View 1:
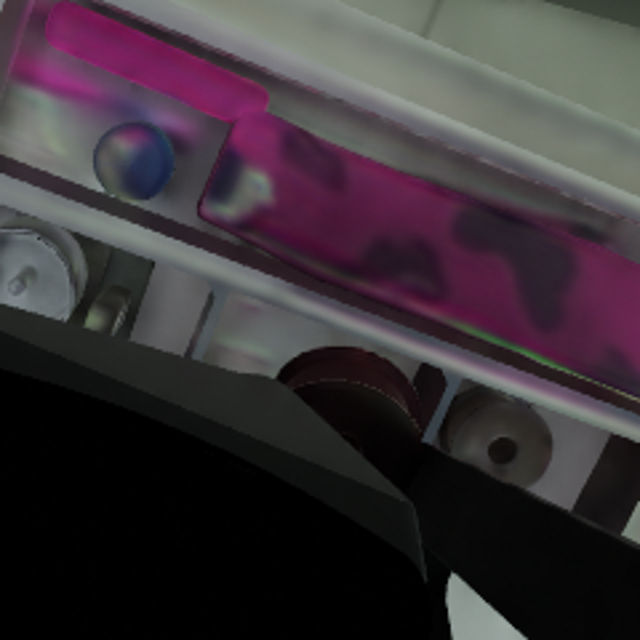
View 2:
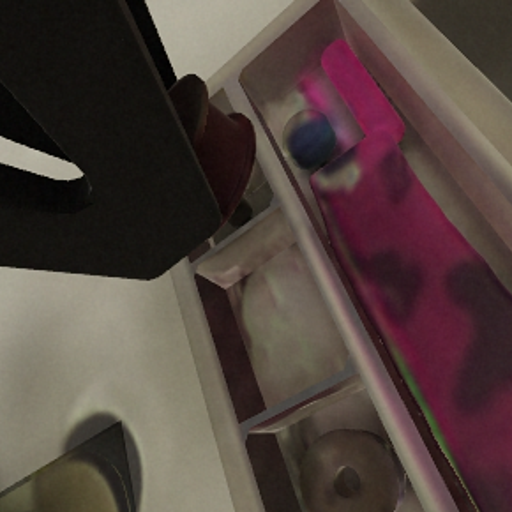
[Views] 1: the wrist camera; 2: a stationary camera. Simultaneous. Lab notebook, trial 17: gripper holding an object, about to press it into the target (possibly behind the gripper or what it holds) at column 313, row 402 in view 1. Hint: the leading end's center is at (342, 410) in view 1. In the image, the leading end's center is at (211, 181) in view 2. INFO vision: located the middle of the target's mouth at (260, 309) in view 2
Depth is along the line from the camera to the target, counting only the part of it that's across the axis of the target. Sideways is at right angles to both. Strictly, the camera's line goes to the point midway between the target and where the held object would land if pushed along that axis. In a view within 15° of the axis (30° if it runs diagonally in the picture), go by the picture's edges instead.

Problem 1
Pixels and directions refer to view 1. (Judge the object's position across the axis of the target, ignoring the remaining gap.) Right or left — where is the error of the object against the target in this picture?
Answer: Right
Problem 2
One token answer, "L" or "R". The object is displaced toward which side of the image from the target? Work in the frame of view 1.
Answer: R
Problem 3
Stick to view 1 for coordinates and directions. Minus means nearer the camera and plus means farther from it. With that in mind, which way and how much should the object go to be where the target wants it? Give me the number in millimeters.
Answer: +13 mm
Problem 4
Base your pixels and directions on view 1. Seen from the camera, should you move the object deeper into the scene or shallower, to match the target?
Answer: Deeper
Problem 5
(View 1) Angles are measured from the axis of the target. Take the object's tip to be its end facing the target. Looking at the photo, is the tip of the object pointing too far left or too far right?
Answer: It's pointing too far right.
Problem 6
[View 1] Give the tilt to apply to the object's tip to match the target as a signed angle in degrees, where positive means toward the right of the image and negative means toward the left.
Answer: -15°
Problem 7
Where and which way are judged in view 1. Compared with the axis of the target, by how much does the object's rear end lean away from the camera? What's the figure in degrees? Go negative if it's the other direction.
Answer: 7
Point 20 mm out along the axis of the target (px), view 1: (329, 460)
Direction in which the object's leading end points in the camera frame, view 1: [0.17, -0.35, 0.92]
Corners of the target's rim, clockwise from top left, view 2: (191, 269), (279, 206), (355, 364), (238, 424)
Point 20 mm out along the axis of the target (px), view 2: (203, 276)
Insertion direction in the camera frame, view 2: [0.44, 0.23, 0.87]
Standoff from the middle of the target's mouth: 31 mm
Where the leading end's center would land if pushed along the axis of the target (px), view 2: (297, 263)
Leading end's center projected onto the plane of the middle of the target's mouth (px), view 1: (314, 332)
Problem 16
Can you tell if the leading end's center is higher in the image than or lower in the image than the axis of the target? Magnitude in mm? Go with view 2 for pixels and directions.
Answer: Higher, 14 mm
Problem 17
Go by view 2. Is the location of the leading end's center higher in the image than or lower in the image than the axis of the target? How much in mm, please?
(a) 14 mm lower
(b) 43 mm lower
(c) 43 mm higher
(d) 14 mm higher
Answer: d
